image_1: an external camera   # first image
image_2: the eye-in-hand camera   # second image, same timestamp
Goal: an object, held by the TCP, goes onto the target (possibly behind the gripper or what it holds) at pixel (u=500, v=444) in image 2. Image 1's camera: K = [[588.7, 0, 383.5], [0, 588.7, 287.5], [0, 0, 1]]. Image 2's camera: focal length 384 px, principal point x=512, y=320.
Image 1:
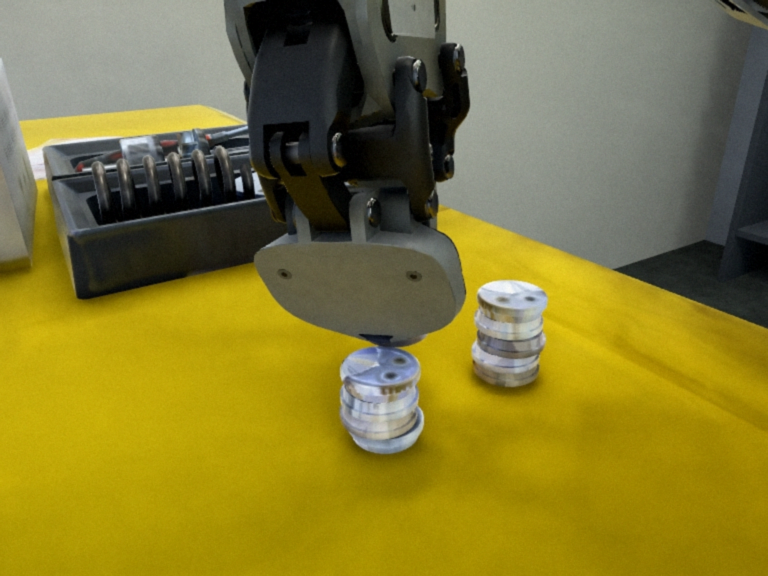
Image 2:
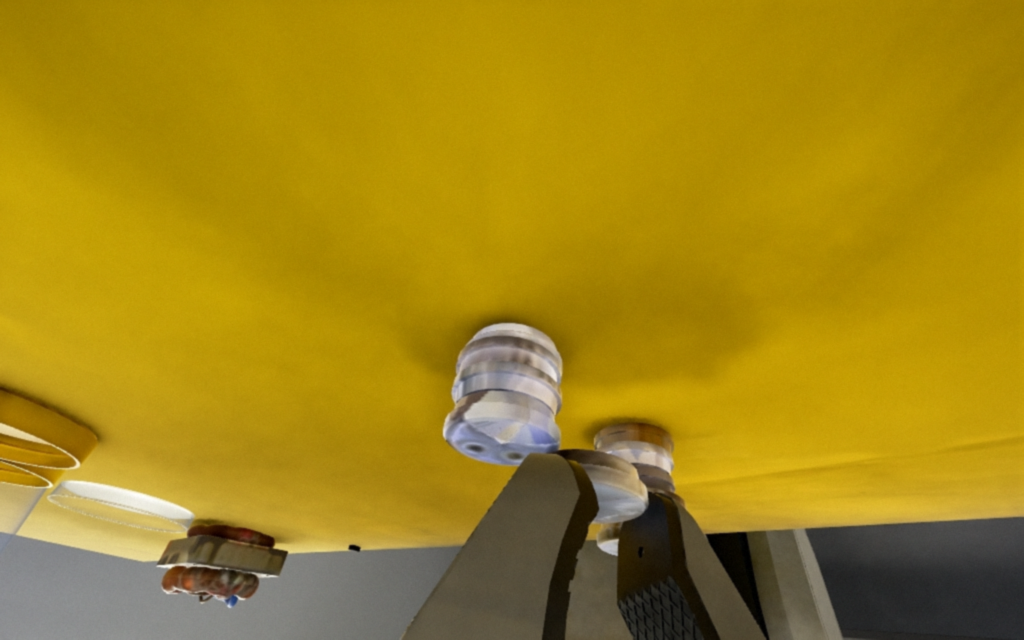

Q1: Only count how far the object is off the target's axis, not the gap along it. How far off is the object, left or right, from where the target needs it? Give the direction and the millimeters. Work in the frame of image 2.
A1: 18 mm right
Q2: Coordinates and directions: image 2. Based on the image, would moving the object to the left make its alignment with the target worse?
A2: No
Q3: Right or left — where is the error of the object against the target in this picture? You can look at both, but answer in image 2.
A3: Right
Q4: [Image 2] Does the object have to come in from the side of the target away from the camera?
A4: Yes
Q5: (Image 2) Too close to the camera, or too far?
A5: Too far.
